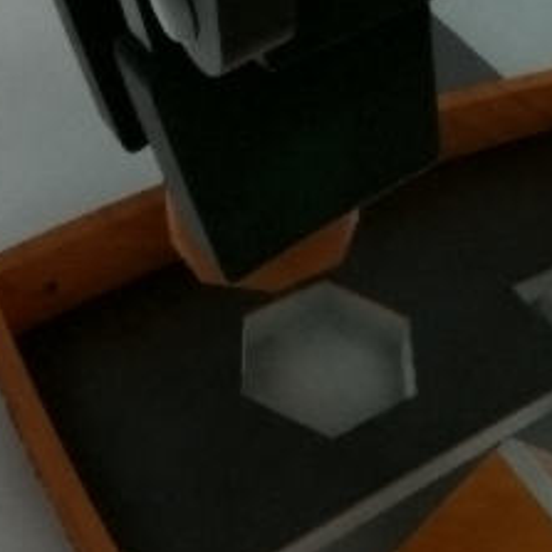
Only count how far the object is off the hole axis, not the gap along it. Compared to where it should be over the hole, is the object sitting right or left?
left
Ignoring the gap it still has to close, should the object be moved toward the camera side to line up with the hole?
No
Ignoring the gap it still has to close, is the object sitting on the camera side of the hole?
Yes
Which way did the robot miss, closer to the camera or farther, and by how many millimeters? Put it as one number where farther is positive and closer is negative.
-1.2 mm
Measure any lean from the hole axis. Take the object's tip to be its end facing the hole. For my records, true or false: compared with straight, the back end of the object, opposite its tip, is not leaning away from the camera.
False
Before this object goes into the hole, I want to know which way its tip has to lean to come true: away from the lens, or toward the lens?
Away from the lens
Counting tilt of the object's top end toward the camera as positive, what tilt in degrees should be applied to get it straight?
7°
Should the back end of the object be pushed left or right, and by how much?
Right, 5°
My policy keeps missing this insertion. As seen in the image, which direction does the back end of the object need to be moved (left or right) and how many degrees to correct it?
Right, 5 degrees
